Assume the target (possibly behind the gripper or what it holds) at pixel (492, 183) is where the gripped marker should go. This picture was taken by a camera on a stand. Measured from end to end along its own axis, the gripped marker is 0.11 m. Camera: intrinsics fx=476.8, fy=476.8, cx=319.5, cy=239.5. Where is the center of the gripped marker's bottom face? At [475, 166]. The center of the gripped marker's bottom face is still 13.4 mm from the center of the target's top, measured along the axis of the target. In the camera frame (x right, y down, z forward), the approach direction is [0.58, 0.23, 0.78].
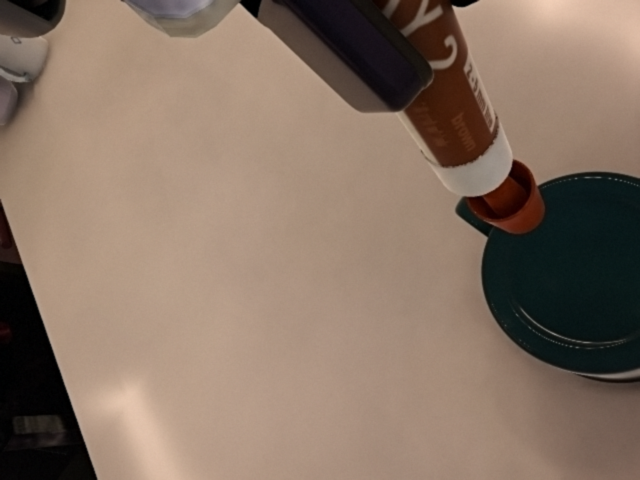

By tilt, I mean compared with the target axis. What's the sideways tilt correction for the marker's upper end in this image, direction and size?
Left, 5°
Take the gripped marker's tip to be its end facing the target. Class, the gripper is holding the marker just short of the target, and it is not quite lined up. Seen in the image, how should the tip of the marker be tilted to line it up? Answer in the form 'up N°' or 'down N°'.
up 6°
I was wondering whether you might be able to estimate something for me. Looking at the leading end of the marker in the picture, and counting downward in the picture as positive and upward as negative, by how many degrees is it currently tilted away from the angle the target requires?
+6°
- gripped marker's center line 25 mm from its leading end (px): [446, 111]
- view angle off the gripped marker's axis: 31°
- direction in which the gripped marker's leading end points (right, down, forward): [0.50, 0.33, 0.80]
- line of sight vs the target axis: 26°
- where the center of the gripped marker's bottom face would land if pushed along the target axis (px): [492, 183]
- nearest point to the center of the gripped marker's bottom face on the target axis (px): [476, 166]
